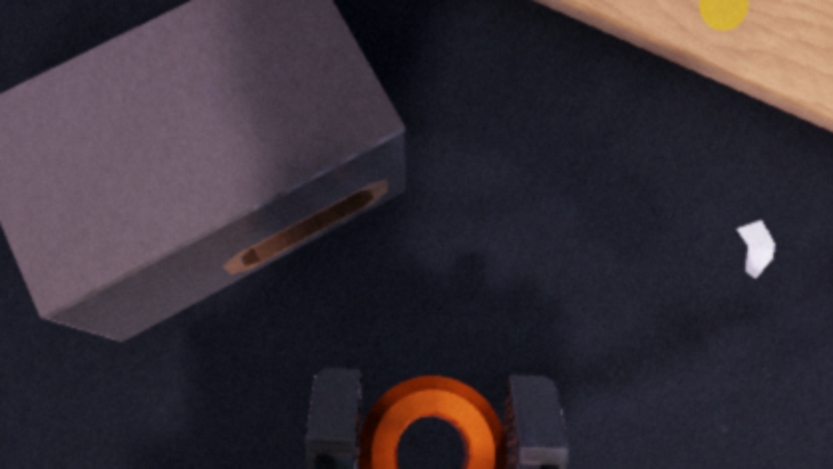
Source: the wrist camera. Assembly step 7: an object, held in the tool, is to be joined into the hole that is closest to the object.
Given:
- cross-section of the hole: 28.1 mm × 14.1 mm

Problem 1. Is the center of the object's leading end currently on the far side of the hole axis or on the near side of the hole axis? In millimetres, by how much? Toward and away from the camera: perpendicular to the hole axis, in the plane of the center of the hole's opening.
Near side, 3 mm

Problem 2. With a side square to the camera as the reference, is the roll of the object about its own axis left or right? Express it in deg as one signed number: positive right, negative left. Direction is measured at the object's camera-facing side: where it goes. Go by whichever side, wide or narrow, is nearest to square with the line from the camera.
2

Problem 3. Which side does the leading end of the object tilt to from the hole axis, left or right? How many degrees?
0°

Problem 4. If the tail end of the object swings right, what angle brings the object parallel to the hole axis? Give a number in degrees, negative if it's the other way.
0
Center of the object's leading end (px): (396, 385)
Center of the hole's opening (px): (308, 227)
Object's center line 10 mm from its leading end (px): (423, 437)
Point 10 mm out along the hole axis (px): (332, 273)
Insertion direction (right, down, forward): [-0.48, -0.84, 0.27]
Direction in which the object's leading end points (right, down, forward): [-0.47, -0.84, 0.27]

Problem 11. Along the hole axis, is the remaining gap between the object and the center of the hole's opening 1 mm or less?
No
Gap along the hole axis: 34 mm
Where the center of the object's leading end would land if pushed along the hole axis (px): (311, 222)
